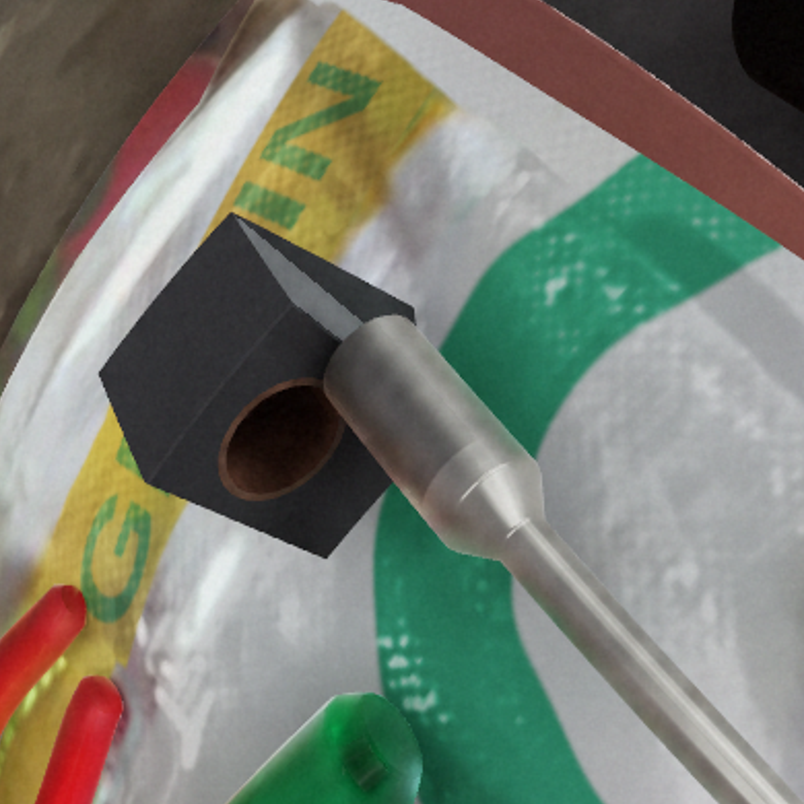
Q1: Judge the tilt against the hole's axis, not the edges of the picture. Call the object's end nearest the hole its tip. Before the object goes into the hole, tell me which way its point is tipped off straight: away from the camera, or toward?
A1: Toward
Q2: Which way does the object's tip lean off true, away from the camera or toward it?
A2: Toward
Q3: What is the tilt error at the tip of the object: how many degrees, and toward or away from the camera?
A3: 6.1° toward the camera
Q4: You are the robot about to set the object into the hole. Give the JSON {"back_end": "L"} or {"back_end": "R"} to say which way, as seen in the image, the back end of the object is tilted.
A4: {"back_end": "R"}
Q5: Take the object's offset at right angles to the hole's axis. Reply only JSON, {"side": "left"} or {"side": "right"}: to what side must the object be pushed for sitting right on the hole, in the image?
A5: {"side": "left"}
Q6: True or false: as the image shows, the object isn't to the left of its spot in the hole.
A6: True
